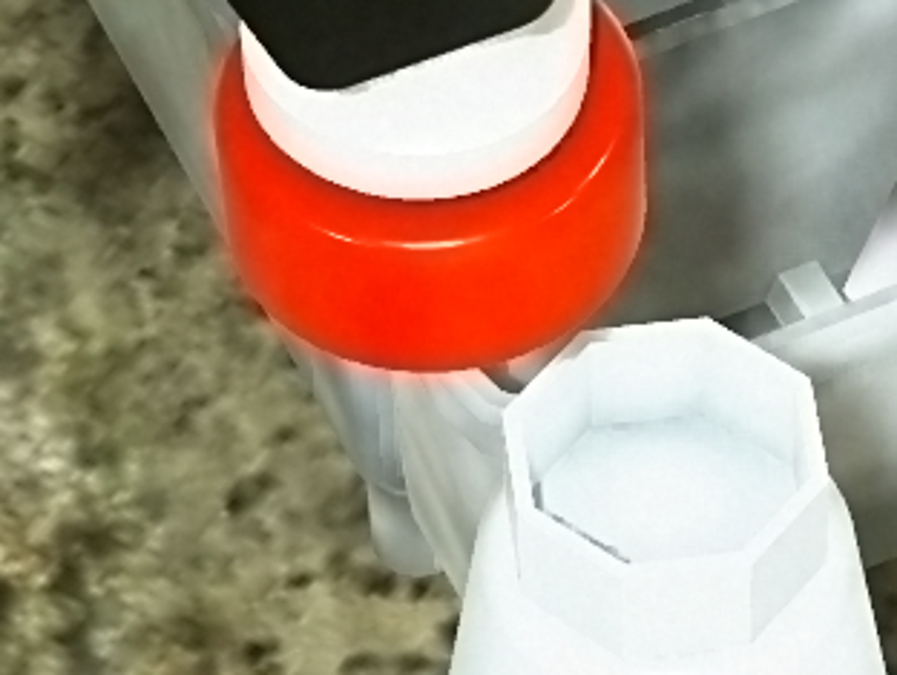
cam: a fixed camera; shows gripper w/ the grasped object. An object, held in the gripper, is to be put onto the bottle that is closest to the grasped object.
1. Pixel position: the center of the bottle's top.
(664, 446)
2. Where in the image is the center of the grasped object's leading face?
(434, 204)
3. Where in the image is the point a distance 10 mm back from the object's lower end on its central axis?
(429, 124)
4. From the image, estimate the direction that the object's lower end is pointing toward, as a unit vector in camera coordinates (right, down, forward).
[0.04, 0.60, 0.80]
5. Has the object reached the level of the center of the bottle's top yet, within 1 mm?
No
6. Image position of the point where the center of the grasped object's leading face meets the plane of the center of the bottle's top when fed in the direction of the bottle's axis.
(447, 457)
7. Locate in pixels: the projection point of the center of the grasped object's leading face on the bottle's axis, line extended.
(662, 192)
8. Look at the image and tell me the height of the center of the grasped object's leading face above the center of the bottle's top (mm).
33.1
